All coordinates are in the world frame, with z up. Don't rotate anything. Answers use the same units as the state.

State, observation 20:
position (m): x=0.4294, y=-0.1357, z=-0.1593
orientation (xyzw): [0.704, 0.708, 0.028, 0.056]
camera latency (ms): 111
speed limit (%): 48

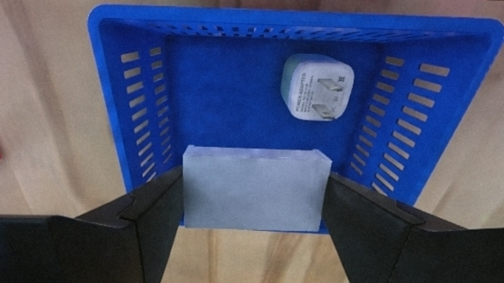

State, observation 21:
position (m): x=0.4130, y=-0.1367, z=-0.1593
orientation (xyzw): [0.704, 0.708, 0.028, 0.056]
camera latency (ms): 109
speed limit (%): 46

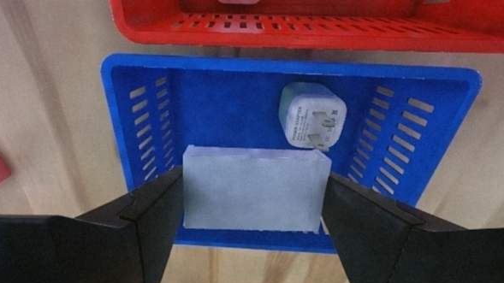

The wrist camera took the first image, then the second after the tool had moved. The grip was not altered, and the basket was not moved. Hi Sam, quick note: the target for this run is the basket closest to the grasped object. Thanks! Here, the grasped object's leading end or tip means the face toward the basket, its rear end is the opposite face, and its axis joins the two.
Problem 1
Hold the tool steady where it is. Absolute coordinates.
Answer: x=0.4130, y=-0.1367, z=-0.1593
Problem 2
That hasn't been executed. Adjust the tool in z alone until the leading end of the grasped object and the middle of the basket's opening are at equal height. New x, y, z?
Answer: x=0.4130, y=-0.1367, z=-0.1666
